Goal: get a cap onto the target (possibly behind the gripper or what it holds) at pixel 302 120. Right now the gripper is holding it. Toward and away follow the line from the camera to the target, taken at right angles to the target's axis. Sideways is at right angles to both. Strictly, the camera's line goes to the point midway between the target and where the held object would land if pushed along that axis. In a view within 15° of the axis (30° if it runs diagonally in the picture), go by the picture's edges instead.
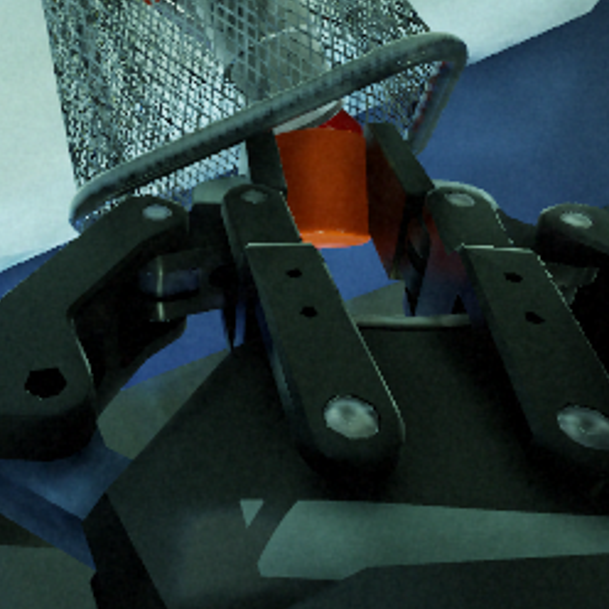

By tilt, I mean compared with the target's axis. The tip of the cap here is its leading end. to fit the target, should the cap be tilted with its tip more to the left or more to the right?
left
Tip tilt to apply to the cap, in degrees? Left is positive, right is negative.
+22°
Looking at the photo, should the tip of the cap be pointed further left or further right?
It should be pointed further left.
